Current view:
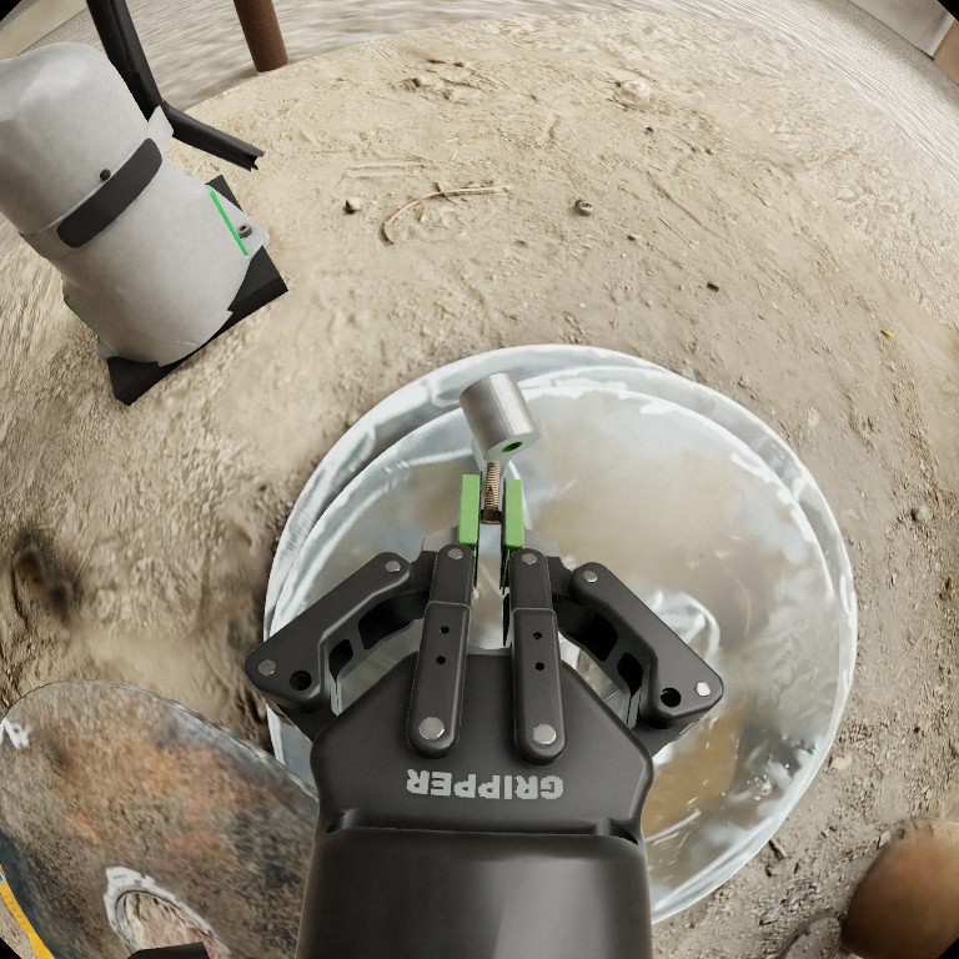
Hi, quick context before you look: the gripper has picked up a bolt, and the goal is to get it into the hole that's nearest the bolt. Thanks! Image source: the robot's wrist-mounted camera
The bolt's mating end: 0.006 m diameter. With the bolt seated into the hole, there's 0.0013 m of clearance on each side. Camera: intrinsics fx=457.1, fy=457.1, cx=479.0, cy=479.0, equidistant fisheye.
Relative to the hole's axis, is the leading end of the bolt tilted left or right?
right
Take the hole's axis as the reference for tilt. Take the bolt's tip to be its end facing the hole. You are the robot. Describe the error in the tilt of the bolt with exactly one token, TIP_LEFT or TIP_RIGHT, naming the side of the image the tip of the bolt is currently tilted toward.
TIP_RIGHT
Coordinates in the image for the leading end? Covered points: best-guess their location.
(494, 463)
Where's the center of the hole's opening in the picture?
(511, 447)
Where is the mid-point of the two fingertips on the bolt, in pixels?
(492, 497)
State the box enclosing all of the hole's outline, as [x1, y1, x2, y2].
[502, 442, 521, 451]
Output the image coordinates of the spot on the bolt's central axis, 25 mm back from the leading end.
(489, 523)
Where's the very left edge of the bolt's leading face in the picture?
(487, 463)
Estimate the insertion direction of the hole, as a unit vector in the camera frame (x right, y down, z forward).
[-0.36, -0.90, 0.24]
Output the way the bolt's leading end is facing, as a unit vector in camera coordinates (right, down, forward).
[0.08, -0.97, 0.24]
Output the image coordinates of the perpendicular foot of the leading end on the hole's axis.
(514, 453)
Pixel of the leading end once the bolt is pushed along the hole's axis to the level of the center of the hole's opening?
(491, 456)
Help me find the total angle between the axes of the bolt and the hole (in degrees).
26 degrees
